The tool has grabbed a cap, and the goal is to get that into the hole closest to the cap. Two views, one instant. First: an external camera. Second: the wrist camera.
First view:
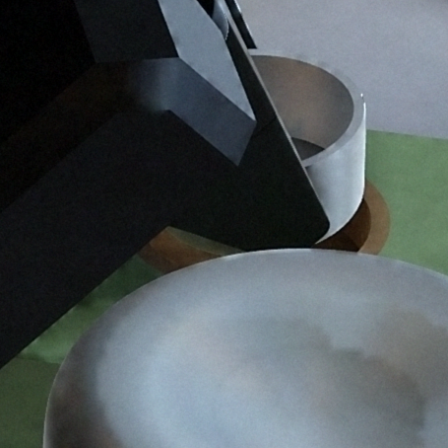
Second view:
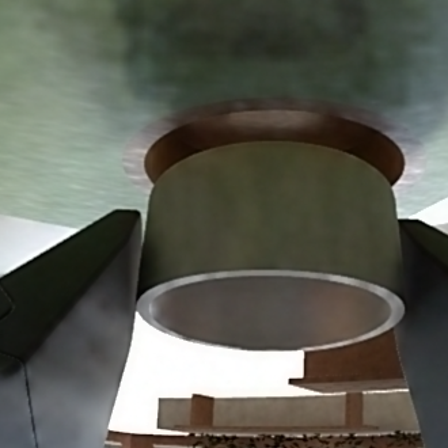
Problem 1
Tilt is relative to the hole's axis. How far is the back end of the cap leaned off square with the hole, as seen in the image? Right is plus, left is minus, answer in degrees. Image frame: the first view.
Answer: -5°
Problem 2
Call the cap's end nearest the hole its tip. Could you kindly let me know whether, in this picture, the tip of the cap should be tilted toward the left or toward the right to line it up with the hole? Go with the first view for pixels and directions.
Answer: The tip should be tilted toward the left.
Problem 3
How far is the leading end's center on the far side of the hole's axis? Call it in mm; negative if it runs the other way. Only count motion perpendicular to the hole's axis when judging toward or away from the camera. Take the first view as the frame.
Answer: 0
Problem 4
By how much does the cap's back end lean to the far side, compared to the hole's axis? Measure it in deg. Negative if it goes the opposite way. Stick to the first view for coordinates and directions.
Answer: -2
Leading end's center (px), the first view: (256,198)
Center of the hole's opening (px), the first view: (254,215)
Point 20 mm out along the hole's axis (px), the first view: (259,124)
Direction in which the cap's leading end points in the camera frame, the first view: [0.02, 0.80, 0.60]
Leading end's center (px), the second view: (272,198)
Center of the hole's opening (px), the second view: (275,174)
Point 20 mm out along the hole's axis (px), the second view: (272,299)
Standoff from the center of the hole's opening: 4 mm
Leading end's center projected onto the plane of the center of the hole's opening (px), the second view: (273,174)
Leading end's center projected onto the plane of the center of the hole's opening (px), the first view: (255,216)
